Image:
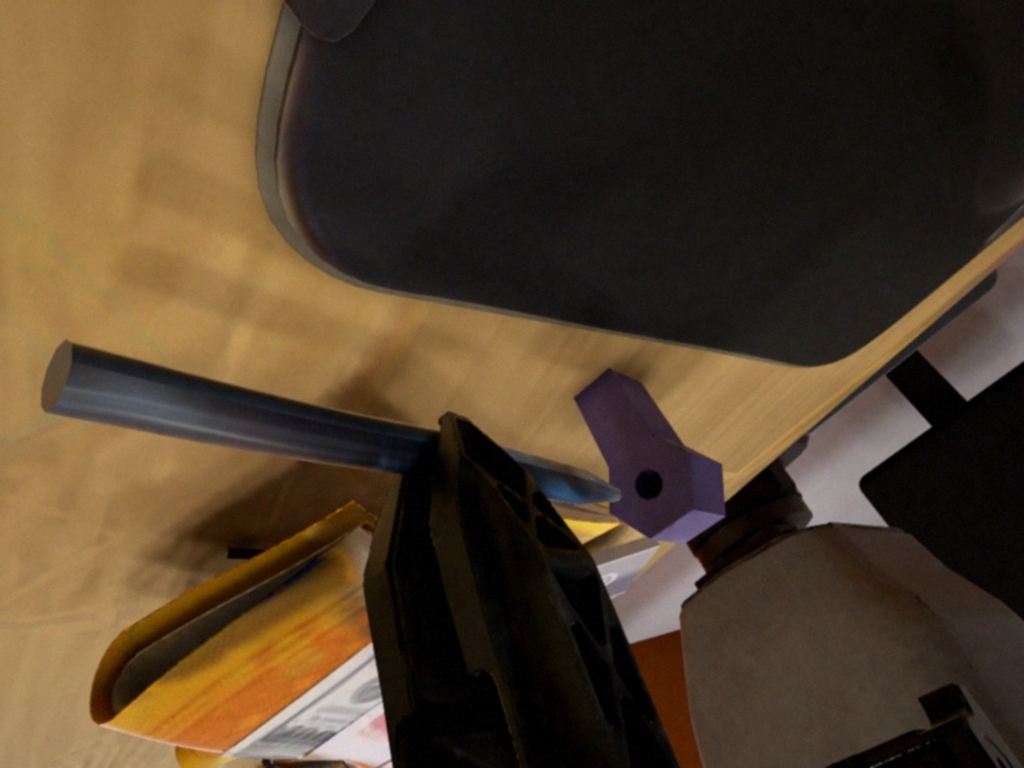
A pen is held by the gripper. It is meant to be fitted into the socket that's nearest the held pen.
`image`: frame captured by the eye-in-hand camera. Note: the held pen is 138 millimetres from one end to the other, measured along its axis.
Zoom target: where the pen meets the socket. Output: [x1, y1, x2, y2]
[530, 420, 700, 590]
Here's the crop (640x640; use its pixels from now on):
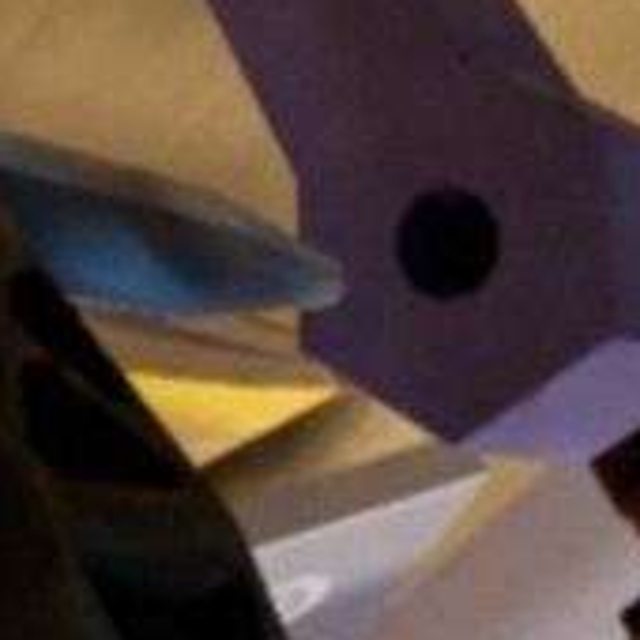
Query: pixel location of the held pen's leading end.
[322, 280]
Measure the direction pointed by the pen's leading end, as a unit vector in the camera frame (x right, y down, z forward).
[0.65, 0.23, 0.73]
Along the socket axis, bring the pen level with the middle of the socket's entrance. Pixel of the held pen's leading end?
[435, 302]
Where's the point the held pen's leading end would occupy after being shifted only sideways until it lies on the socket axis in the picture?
[334, 216]
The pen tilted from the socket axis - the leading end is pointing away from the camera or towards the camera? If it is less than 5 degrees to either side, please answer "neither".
neither
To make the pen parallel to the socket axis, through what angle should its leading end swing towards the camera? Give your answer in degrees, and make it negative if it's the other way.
-1
